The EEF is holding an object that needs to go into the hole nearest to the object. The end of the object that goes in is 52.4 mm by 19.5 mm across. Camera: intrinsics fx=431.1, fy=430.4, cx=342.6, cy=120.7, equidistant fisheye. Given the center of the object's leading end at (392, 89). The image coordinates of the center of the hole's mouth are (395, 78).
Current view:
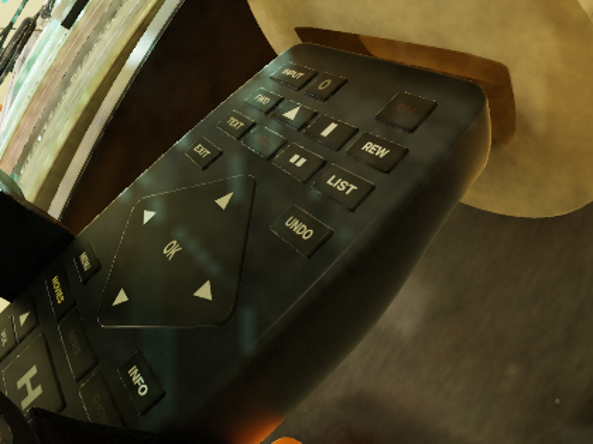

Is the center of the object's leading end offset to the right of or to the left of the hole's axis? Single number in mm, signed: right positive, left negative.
1
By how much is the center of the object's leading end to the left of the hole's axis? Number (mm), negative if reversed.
-1
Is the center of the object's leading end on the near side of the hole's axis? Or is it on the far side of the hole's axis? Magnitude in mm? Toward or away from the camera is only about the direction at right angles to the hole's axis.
2 mm to the far side
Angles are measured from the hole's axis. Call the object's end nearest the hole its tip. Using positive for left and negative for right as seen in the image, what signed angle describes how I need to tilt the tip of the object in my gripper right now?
4.3°
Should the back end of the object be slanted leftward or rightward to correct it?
It should be slanted rightward.
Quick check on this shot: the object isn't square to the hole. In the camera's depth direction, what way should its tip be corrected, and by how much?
Toward the camera, 3.3°
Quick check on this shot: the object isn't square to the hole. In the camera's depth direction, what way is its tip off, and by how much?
Away from the camera, 3.3°
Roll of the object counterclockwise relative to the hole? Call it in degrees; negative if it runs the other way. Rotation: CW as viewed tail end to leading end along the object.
-1.7
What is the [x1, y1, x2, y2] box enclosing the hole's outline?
[294, 27, 515, 143]
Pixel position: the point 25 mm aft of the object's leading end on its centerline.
(308, 172)
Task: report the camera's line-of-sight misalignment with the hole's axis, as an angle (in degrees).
61.9
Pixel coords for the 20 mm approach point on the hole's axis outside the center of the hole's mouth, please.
(333, 150)
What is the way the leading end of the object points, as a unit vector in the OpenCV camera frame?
[0.66, -0.64, 0.38]
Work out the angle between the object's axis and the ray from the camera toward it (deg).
60.0
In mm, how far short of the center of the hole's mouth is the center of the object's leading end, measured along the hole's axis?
1 mm
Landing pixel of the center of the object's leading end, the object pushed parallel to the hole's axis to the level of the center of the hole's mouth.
(395, 86)
